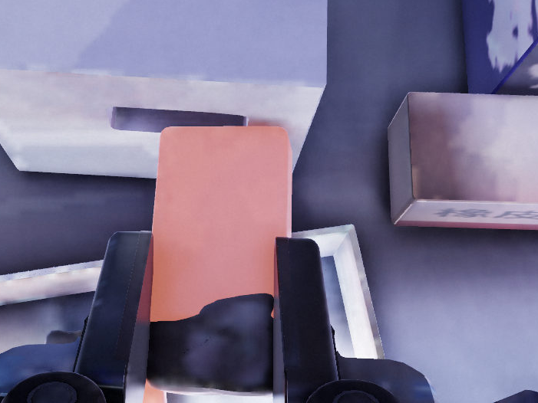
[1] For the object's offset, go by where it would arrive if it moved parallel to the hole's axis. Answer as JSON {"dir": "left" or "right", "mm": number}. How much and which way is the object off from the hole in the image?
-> {"dir": "right", "mm": 9}

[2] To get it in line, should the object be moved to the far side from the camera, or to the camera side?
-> To the camera side, 2 mm.

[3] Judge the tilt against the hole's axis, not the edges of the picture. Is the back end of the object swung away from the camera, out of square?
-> No

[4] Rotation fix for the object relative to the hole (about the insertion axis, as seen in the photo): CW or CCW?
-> CW

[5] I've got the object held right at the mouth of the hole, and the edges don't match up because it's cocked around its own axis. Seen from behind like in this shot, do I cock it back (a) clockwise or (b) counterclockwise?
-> a

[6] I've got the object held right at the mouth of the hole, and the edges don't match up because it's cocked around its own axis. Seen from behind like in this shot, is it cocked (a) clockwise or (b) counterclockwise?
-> b
